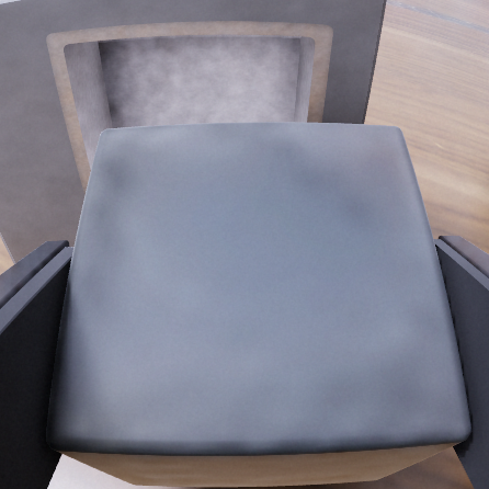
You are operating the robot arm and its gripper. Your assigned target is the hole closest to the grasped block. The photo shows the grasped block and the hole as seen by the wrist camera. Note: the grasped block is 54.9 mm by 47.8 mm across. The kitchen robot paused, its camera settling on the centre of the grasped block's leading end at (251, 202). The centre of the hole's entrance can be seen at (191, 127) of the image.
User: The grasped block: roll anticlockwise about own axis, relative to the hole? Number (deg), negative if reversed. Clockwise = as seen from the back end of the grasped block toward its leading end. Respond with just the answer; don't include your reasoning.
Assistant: 1
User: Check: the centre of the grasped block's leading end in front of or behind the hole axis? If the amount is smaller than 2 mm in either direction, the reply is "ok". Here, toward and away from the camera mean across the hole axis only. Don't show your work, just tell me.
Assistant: Behind
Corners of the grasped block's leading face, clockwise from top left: (99, 126), (402, 123), (355, 260), (145, 263)
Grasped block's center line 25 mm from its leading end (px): (254, 307)
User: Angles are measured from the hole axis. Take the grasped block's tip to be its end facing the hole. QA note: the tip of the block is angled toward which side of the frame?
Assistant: Left
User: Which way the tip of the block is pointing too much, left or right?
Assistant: It points too much to the left.
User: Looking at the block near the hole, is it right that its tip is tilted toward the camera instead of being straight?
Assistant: Yes
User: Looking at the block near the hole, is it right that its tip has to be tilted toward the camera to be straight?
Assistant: No
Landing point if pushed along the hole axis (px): (250, 141)
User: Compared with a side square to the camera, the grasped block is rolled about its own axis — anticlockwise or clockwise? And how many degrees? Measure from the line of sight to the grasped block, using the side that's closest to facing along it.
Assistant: 1° clockwise
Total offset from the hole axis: 15.2 mm
